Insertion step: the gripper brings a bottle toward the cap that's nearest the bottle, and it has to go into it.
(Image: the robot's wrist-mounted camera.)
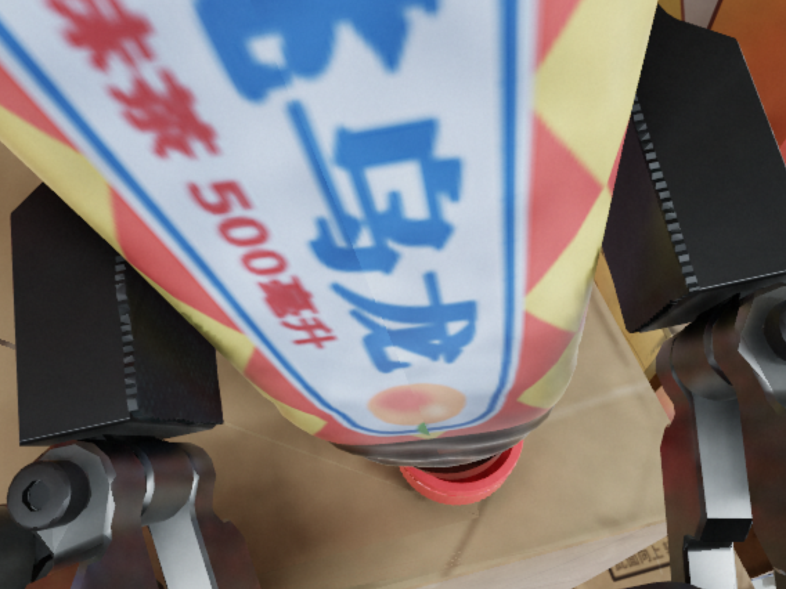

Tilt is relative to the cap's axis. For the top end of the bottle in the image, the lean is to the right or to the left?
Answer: left

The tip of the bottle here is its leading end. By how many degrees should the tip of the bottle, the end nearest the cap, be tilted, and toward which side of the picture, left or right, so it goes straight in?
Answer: 10° to the left

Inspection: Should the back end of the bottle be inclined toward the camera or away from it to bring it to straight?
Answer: The back end should be inclined 4° away from the camera.
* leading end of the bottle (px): x=452, y=422
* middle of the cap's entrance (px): x=458, y=426
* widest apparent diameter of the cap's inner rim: 114 px
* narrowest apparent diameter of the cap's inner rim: 104 px
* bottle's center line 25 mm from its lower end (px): x=442, y=387
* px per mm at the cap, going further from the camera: 3.1
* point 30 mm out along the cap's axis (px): x=468, y=382
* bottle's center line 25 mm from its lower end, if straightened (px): x=460, y=384
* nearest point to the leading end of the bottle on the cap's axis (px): x=459, y=420
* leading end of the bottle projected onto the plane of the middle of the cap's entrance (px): x=451, y=428
